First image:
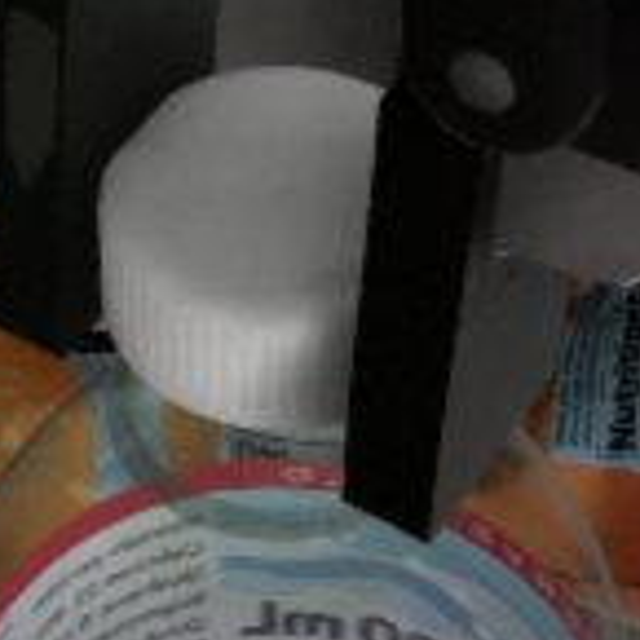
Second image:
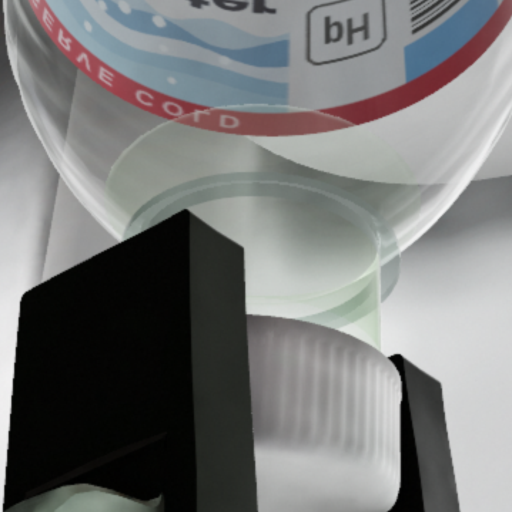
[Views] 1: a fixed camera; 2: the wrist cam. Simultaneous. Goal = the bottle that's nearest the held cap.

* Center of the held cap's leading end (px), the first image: [279, 285]
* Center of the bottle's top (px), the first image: [279, 391]
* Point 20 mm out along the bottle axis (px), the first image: [276, 210]
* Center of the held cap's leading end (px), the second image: [253, 382]
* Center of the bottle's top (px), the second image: [258, 270]
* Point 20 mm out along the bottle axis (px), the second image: [250, 453]
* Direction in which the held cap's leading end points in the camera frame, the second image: [0.10, -0.85, 0.52]
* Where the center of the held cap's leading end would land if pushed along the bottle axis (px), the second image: [257, 272]
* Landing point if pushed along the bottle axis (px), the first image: [280, 394]
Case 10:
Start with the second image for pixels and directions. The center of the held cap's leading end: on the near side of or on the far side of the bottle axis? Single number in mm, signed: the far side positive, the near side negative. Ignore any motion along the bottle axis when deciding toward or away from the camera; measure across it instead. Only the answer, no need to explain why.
+0.4
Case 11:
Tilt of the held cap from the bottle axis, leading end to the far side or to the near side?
Near side
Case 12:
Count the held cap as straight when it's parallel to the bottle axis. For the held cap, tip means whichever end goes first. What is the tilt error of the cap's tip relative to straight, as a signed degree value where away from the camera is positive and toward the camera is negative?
-4°
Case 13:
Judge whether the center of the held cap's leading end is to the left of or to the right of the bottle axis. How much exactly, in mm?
0.0 mm
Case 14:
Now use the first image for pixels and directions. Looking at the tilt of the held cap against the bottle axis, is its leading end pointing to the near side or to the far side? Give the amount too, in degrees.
4 degrees to the far side
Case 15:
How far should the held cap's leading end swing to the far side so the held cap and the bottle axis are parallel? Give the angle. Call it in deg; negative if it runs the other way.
-4
